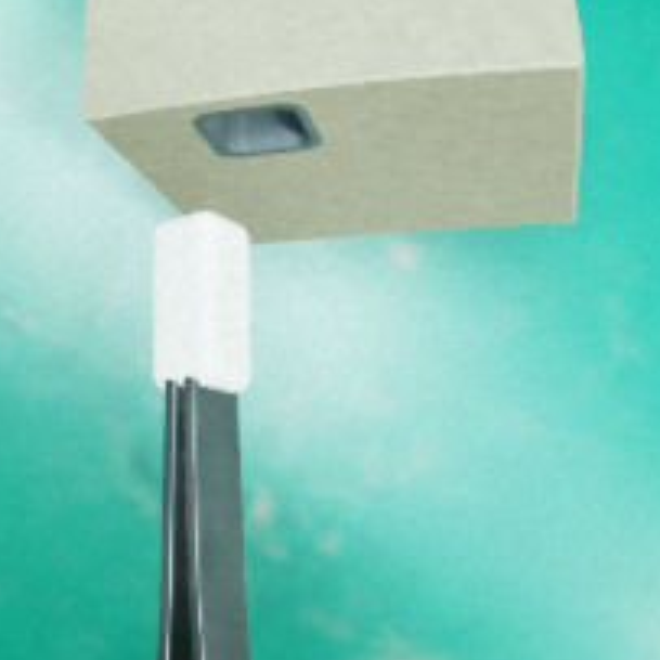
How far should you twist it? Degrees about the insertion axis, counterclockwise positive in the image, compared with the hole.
-18
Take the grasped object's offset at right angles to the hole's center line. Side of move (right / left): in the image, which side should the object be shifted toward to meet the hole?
Right
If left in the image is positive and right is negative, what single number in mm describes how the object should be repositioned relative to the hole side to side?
-6.5 mm
